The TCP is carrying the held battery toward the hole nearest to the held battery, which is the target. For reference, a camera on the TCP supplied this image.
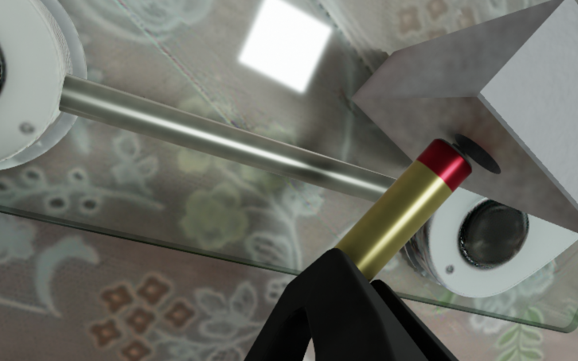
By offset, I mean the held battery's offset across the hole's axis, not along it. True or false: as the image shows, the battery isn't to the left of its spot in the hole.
False

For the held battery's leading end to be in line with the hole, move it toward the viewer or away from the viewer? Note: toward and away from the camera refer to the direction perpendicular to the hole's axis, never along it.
Toward

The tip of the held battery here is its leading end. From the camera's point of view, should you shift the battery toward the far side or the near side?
The near side

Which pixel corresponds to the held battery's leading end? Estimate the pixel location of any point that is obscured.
x=459, y=149

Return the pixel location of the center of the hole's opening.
x=477, y=154

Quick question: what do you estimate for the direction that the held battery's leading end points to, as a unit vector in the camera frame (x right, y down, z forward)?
[0.68, -0.73, -0.01]

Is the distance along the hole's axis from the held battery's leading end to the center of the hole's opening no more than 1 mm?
Yes

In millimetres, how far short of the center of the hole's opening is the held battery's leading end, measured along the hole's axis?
0.5 mm

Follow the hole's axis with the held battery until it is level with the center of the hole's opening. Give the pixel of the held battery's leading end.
x=460, y=147

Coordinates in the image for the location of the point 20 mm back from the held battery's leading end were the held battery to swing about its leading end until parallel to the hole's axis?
x=393, y=220

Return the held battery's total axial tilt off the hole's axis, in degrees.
1
